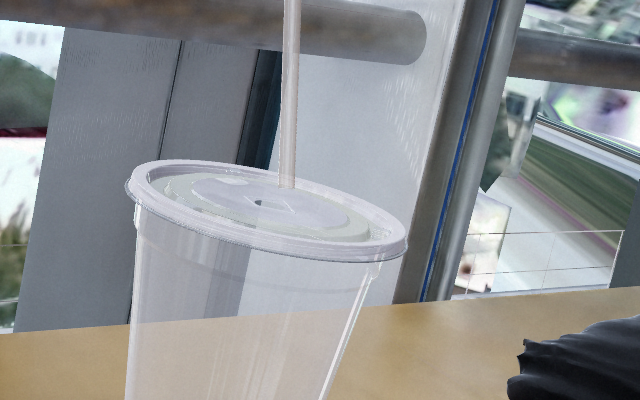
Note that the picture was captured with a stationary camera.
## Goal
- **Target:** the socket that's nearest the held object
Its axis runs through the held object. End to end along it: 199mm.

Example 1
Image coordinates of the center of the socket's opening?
x=273, y=203
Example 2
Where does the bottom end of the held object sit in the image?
x=286, y=188
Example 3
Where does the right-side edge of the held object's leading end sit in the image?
x=294, y=188
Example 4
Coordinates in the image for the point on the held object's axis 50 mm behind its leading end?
x=291, y=44
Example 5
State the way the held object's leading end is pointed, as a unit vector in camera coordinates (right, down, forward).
[-0.04, 0.99, 0.10]
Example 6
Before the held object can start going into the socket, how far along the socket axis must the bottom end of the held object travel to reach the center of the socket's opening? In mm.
8 mm
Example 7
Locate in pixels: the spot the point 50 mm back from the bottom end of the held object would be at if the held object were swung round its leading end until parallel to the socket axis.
x=315, y=47
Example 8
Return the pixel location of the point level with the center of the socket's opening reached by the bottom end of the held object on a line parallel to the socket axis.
x=281, y=209
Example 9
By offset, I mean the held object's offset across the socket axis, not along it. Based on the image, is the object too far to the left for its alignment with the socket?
No
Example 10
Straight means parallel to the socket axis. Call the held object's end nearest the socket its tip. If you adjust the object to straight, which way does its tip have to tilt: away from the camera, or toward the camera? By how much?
Away from the camera, 7 degrees
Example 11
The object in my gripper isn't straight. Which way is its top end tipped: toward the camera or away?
Away from the camera.
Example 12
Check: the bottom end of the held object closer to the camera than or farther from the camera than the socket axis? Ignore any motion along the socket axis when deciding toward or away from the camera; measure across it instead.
closer
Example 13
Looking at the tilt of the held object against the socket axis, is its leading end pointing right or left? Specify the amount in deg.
right, 10 degrees
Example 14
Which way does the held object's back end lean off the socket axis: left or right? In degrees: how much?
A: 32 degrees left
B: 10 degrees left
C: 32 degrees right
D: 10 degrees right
B
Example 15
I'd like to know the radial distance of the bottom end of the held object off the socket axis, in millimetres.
7 mm
